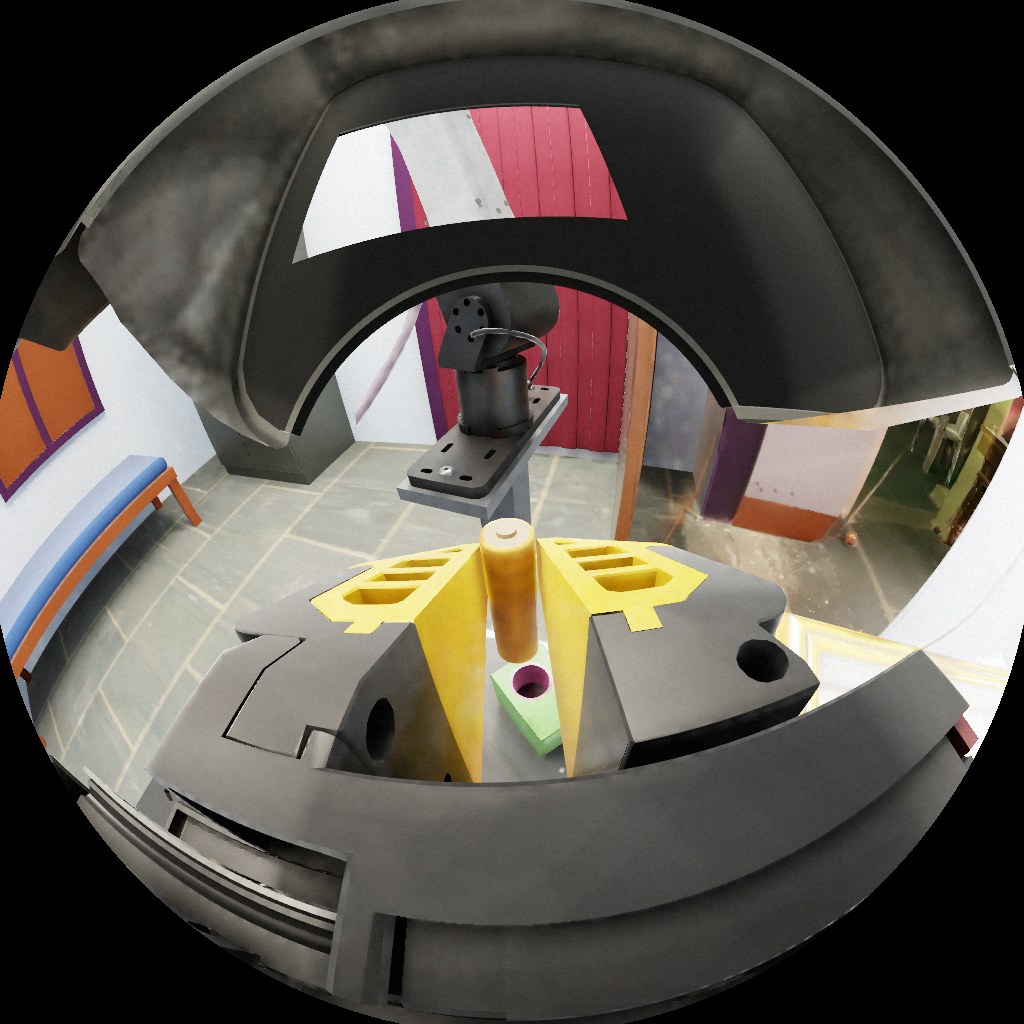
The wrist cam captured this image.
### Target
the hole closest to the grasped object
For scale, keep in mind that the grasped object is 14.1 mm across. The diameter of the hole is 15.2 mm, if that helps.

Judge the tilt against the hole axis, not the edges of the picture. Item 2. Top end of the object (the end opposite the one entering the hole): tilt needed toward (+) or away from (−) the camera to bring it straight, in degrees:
7°
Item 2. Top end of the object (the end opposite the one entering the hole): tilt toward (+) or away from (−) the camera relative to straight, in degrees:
-7°
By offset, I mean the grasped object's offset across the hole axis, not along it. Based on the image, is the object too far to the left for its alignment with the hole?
Yes
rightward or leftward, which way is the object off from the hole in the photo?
leftward
